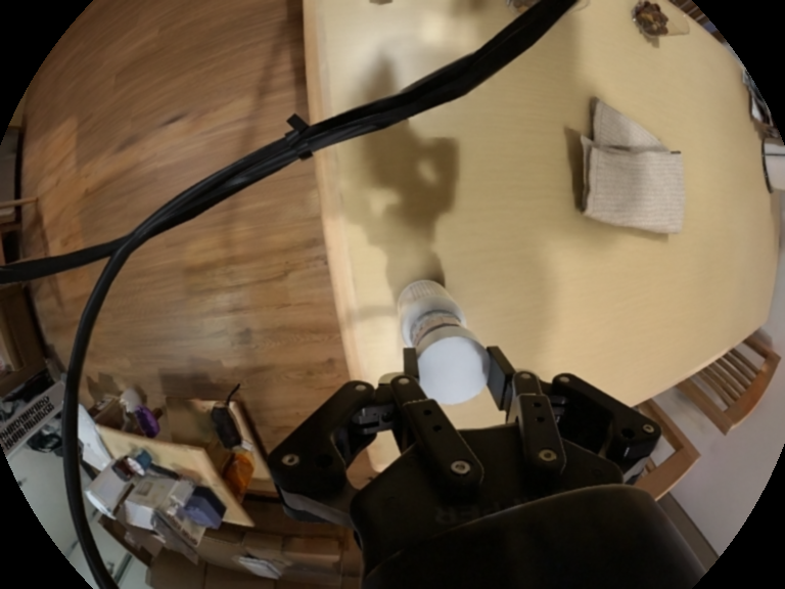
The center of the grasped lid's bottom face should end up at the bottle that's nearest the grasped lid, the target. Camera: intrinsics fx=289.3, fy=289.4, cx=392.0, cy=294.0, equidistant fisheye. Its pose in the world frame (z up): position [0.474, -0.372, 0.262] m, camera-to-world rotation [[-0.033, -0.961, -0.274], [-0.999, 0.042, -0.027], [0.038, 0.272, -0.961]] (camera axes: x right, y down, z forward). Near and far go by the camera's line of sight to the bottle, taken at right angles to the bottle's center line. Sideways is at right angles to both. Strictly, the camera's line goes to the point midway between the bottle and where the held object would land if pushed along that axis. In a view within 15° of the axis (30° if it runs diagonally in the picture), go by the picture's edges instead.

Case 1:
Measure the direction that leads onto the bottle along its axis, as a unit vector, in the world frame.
[0.00, 0.00, -1.00]
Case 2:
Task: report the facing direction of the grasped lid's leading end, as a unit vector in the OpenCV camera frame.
[0.05, -0.22, 0.98]
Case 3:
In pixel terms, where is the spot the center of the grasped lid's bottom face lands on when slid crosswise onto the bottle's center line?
x=449, y=360
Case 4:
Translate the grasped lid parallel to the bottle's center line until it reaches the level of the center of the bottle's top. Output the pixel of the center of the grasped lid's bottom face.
x=445, y=349
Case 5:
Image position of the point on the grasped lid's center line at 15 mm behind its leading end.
x=453, y=371
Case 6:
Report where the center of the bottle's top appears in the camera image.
x=444, y=349
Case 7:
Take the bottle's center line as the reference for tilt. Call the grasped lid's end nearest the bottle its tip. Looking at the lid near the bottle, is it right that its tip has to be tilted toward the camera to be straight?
Yes
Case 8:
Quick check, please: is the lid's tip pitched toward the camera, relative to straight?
No
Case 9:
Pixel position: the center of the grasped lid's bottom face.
x=449, y=359
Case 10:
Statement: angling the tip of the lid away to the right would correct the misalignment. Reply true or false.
false
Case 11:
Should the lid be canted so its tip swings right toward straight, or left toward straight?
Left
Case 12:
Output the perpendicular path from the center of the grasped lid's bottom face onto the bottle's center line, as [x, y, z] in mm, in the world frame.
[0.0, 0.2, 0.0]
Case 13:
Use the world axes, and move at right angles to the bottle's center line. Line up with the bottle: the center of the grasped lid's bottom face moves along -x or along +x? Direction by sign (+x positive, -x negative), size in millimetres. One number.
0.0
